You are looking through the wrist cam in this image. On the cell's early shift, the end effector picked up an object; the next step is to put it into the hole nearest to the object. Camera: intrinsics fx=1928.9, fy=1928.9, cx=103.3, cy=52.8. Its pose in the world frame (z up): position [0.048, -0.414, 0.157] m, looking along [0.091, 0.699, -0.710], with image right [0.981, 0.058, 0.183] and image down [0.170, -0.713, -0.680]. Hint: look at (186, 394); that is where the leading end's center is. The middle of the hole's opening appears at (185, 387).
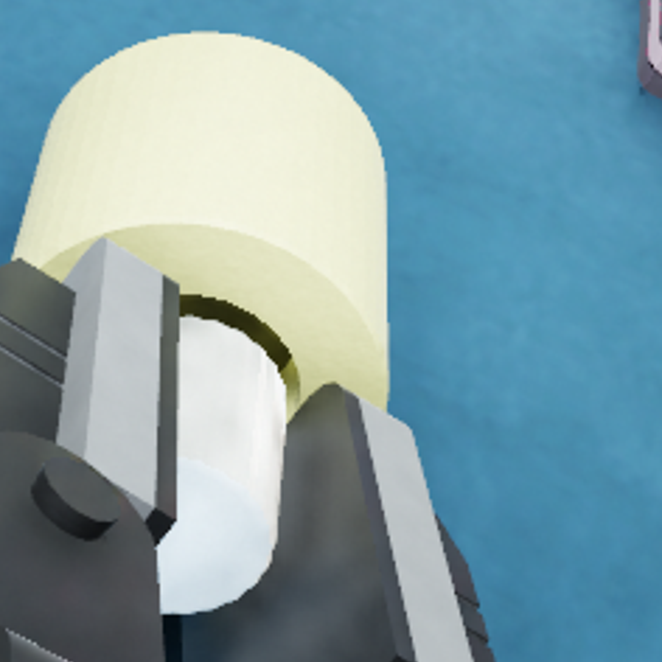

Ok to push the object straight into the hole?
Not yet. Shift the object 2.7 mm to the far side. Then slide it straight in.
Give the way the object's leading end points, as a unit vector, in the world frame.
[0.13, 0.96, -0.27]
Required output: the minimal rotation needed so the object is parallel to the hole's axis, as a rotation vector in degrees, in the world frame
[0, 0, 1]
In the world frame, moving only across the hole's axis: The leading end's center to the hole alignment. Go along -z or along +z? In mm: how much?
-z, 2.6 mm
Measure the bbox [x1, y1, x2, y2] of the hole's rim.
[70, 293, 300, 475]
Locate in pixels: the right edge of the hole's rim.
(300, 403)
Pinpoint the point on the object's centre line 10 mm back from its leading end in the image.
(174, 478)
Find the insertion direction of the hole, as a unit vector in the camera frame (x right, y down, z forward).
[0.12, -0.48, 0.87]
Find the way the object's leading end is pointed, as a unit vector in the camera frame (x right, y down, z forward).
[0.13, -0.48, 0.87]
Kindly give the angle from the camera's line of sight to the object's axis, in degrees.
39.1 degrees
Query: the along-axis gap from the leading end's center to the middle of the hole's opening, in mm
4.2 mm
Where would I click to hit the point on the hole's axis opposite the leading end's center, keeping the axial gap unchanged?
(180, 420)
